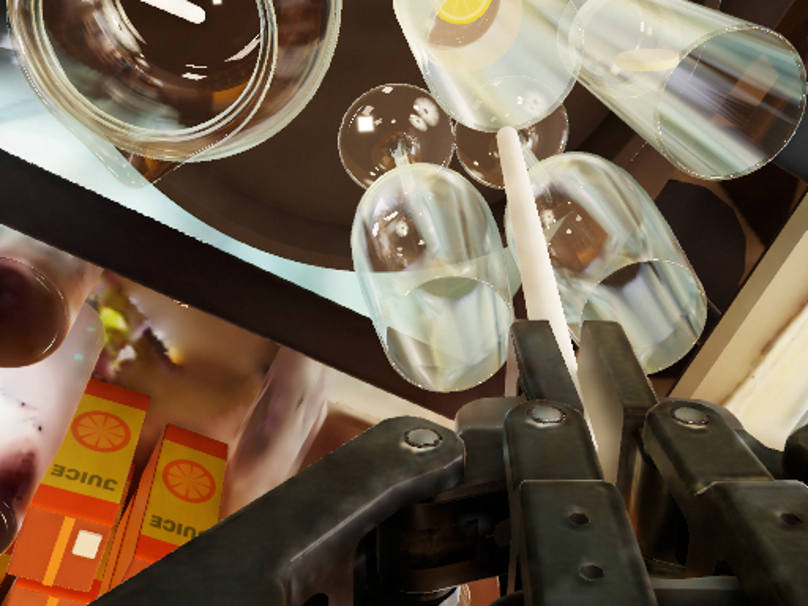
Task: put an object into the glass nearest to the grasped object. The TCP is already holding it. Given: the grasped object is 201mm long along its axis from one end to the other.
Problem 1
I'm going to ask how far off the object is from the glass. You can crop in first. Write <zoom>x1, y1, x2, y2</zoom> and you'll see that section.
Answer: <zoom>270, 0, 650, 380</zoom>
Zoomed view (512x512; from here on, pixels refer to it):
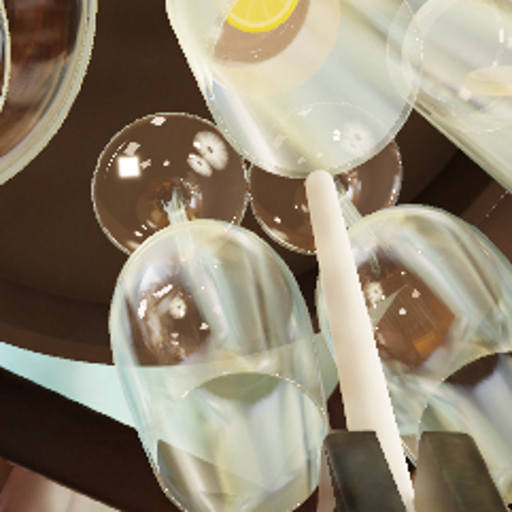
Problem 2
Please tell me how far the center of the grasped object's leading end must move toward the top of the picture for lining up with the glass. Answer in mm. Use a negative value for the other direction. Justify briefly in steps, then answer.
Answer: Leading end at (319,184), glass at (314,70)
Gap along the axis ≈ 2.9 mm
Pushed straight in, it lands at (317,181)
Its miss has a component of 111.3 px toward the bottom of the picture
Scale that way ≈ 3.63 px/mm
Offset = 111.3 / 3.63 = 30.7 mm
Answer: 30.7
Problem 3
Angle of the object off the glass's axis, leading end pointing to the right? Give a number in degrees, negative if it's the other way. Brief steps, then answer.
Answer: Leading end at (319,184)
50 mm back along its center line: (331,240)
If it were straight, that would be at (361,240)
The difference has a component of 29.3 px to the left
At about 4.06 px/mm, that's 29.3 / 4.06 = 7.2 mm
Its back end leans asin(7.2 / 50) = 8° that way, so its leading end points to the right
Answer: 8
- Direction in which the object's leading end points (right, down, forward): [0.05, -0.44, 0.90]
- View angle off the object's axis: 16°
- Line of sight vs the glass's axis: 16°
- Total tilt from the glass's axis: 8°
